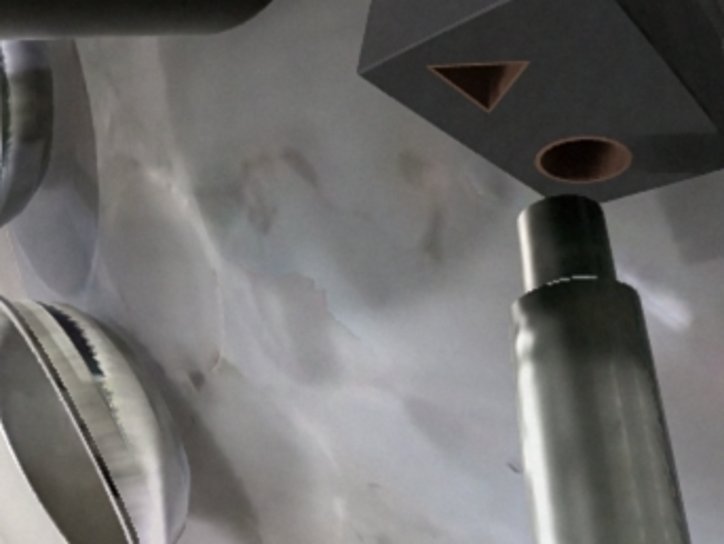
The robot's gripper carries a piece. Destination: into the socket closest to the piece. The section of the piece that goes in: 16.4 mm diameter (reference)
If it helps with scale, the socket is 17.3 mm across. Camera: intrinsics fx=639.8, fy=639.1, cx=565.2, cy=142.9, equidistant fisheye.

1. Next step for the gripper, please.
Swing the piece's rear end 6 degrees to the left and 11 degrees away from the viewer, pivoting on its leading end. Move the piece 4.8 mm to the right and 1.5 mm away from the viewer. Then guide it straight in.

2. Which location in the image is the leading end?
(561, 221)

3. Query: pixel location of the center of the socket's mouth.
(583, 161)

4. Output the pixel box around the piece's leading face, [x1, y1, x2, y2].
[517, 194, 604, 244]

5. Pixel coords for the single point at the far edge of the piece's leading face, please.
(563, 244)

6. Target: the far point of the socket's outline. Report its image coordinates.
(583, 180)

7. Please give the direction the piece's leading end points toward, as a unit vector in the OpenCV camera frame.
[-0.13, -0.74, 0.66]

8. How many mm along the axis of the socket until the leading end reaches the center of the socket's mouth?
13.4 mm

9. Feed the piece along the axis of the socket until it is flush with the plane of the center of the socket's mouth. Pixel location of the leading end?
(559, 158)
